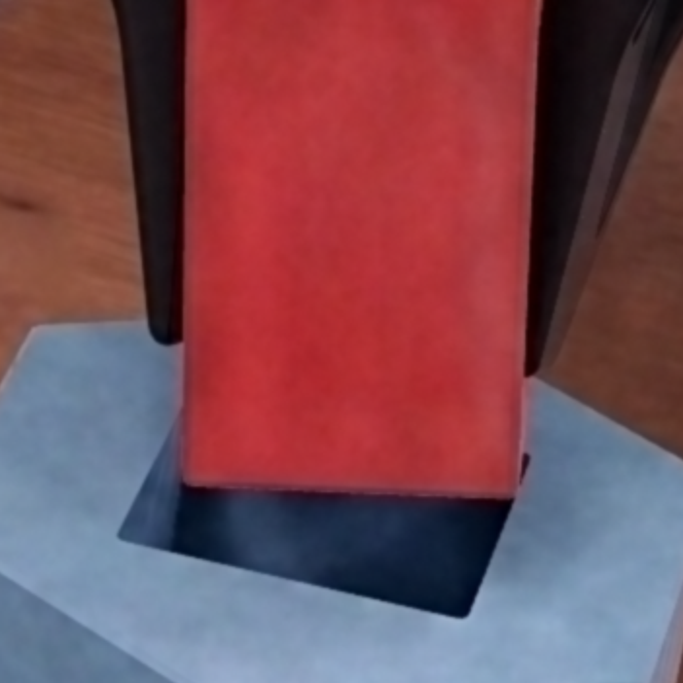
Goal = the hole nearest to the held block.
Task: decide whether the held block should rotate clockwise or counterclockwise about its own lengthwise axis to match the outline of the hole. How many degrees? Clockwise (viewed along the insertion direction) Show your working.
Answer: Across its bottom, its midline runs from [195, 430] to [524, 443]
Matched to the hole, that would run from [199, 422] to [521, 451]
So it's rolled about 8° counterclockwise
Answer: 8° clockwise
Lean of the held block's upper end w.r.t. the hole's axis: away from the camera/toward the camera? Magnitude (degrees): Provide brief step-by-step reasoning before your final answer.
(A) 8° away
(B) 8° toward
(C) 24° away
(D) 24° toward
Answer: If it were straight, the held block would be seen about 60° from end-on
It's seen about 68° from end-on
Its upper end leans 68 - 60 = 8° away from the camera, so its bottom points toward the camera
Answer: A
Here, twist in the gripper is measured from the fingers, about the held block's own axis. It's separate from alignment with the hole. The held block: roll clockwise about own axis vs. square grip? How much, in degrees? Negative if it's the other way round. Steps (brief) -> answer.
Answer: Across its bottom, its midline runs from [195, 430] to [524, 443]
Square in the fingers, that would run from [199, 422] to [522, 451]
So it's rolled about 8° counterclockwise
Answer: -8
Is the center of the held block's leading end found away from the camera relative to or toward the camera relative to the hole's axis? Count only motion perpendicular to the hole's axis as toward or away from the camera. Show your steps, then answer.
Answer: Bottom at [359, 437], hole at [327, 495]
Gap along the axis ≈ 6.9 mm
Pushed straight in, it lands at [348, 503]
Its miss has a component of 4.5 px toward the camera
Scale that way ≈ 5.8 px/mm
Offset = 4.5 / 5.8 = 0.8 mm
Answer: toward
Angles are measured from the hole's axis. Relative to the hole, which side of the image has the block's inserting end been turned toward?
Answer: Right
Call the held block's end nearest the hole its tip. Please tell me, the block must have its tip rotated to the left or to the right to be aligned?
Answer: To the left.
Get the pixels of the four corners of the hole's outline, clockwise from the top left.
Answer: [196, 378], [532, 453], [466, 620], [114, 539]
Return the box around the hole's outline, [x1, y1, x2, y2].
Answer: [114, 378, 532, 620]
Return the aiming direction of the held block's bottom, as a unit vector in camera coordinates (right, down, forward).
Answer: [0.02, 0.91, 0.42]
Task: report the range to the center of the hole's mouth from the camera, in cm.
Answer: 49.8 cm
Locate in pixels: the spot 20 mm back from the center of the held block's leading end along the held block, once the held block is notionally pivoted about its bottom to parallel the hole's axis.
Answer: [391, 238]
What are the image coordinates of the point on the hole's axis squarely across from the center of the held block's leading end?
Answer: [337, 429]
